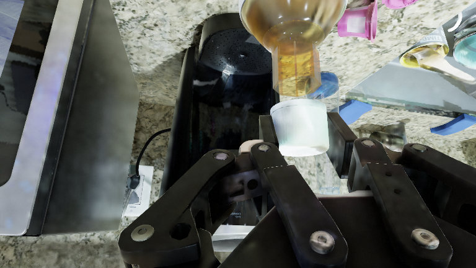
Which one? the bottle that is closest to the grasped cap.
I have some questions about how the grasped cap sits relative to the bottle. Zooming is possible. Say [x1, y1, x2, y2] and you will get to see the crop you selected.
[230, 40, 350, 160]
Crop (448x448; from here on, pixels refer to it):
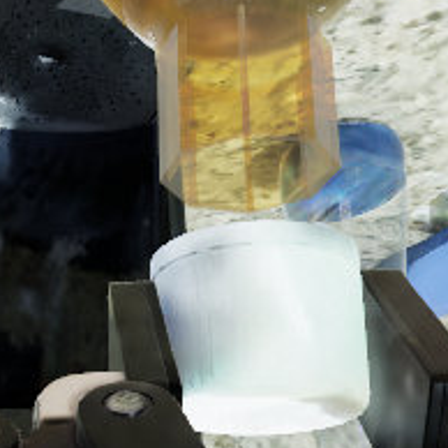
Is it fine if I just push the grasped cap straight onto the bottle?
No. Shift the grasped cap 8.1 mm closer to the camera. Then push it straight on.
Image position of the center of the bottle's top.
(248, 175)
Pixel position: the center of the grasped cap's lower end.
(252, 260)
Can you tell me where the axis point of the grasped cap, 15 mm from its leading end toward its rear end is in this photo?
(255, 352)
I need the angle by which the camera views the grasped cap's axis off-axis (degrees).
68
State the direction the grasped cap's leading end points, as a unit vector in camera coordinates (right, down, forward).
[0.03, -0.95, 0.30]
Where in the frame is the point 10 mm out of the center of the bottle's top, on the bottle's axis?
(251, 235)
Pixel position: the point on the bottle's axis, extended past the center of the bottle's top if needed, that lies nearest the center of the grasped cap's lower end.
(251, 239)
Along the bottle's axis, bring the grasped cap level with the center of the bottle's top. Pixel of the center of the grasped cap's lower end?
(249, 198)
